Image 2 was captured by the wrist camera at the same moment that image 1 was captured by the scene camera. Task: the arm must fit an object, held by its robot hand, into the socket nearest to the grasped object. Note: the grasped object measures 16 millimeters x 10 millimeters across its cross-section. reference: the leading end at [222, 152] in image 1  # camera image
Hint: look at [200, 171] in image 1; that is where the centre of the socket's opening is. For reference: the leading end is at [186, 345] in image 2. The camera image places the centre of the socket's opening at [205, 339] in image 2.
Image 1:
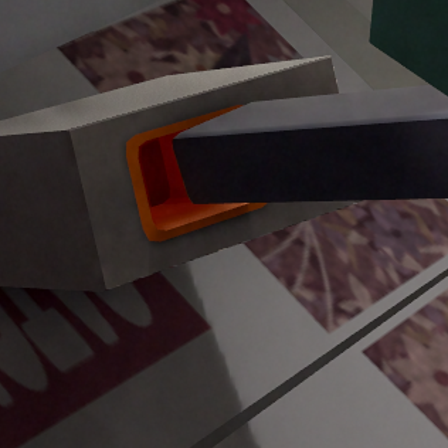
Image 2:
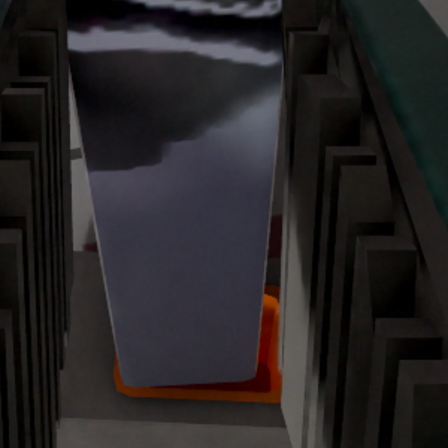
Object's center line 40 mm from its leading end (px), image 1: [420, 140]
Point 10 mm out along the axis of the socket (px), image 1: [243, 170]
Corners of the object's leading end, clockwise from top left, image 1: [165, 137], [256, 98], [277, 167], [188, 208]
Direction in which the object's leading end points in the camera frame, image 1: [-0.60, 0.06, 0.80]
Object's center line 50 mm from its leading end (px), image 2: [177, 122]
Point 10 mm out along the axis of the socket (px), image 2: [206, 306]
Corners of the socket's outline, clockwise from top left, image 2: [133, 289], [280, 294], [282, 393], [127, 386]
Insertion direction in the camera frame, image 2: [0.04, 0.60, 0.80]
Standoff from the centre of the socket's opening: 3.1 mm
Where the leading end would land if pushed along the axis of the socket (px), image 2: [187, 355]
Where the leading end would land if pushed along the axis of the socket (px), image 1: [210, 153]
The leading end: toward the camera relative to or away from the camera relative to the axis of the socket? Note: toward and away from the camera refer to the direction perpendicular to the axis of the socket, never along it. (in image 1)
Away
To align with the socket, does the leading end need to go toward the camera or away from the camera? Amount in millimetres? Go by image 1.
Toward, 1.7 mm
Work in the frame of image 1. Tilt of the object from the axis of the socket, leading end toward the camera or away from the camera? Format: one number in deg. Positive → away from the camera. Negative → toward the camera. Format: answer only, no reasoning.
-1
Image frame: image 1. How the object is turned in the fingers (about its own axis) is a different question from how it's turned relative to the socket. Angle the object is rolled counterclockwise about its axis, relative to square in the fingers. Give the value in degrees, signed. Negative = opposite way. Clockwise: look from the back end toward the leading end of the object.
3
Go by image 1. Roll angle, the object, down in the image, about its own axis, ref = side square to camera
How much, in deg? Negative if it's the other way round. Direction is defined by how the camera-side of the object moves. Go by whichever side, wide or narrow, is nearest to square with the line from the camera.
17
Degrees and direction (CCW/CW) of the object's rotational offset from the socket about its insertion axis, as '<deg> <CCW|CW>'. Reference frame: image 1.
5 CCW
